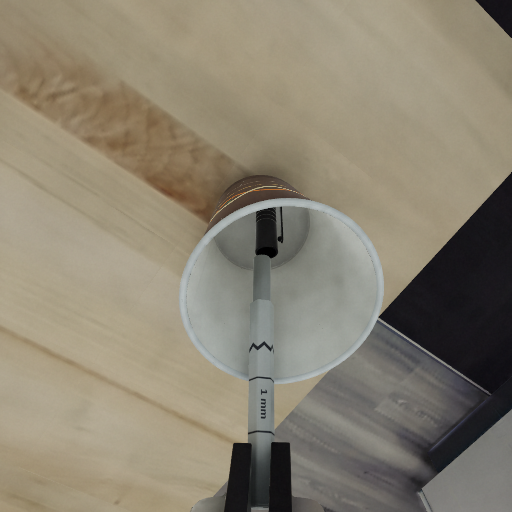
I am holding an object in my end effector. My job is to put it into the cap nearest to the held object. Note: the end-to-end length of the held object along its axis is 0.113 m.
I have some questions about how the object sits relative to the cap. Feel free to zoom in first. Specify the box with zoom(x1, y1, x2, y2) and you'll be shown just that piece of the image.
zoom(210, 220, 320, 330)
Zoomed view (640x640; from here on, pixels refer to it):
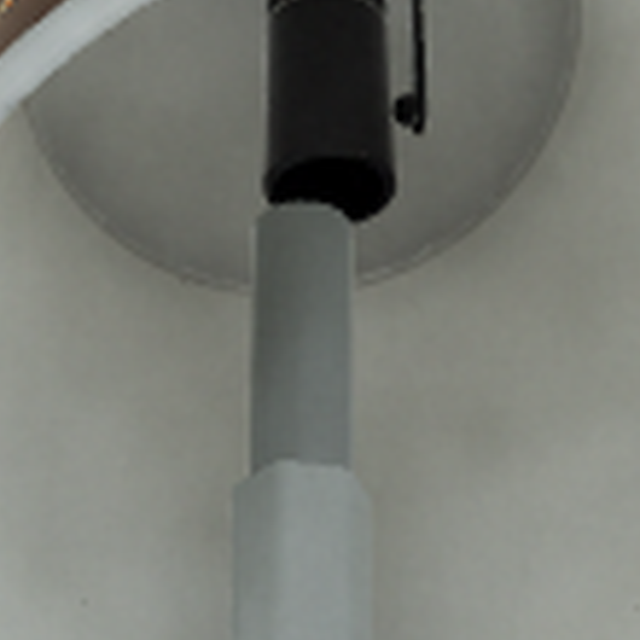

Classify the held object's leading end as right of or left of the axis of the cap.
left

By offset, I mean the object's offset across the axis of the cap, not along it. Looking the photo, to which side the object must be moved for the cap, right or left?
Right

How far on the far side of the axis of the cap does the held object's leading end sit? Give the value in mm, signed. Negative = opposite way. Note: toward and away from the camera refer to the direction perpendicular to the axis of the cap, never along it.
-3.1

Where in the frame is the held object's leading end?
[302, 230]

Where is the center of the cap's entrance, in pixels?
[329, 190]

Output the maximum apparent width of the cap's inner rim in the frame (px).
111 px

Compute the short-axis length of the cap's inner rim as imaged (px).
65 px

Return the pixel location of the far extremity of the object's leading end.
[303, 258]

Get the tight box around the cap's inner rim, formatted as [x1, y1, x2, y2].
[274, 157, 385, 221]

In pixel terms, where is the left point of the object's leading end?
[252, 230]

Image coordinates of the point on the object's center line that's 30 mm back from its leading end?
[301, 527]

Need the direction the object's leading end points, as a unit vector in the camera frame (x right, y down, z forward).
[0.01, -0.82, 0.58]

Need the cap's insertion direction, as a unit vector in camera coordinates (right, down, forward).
[0.00, -0.82, 0.58]

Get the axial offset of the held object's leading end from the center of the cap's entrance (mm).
6.6 mm

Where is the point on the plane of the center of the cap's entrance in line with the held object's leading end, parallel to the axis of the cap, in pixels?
[301, 171]

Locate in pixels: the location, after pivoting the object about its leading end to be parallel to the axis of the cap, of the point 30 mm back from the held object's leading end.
[305, 527]
